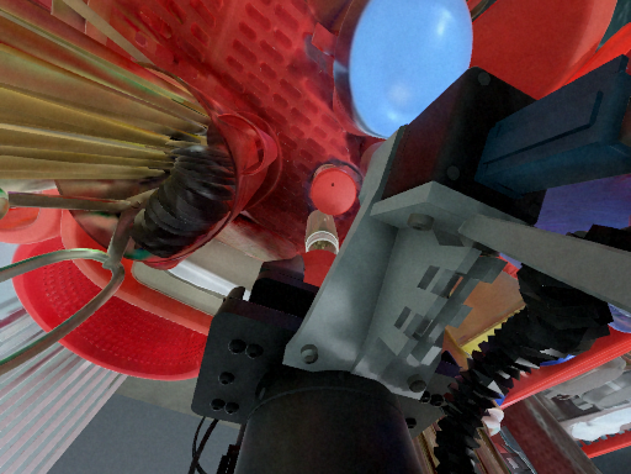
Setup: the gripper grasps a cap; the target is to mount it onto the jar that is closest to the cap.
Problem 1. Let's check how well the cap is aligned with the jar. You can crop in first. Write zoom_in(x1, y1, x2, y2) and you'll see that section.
zoom_in(250, 170, 380, 300)
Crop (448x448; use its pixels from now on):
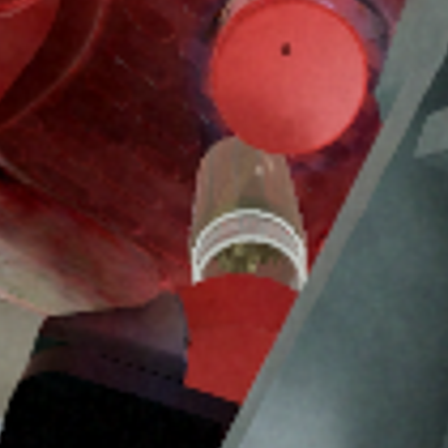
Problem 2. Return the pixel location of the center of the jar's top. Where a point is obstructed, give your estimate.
(249, 287)
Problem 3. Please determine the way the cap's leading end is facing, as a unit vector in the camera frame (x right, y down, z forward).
[0.10, -0.59, 0.80]
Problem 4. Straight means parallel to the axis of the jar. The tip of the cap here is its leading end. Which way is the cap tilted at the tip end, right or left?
Right
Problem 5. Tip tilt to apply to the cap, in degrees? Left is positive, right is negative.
+6°
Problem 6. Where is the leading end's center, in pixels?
(243, 335)
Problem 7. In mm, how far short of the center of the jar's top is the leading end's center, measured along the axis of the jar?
Hard to tell at this size: roughly 17 to 37 mm. A closer look would help.
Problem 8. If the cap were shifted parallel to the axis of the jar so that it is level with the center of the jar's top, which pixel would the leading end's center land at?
(241, 285)
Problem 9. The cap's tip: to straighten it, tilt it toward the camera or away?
Away, by 11°.
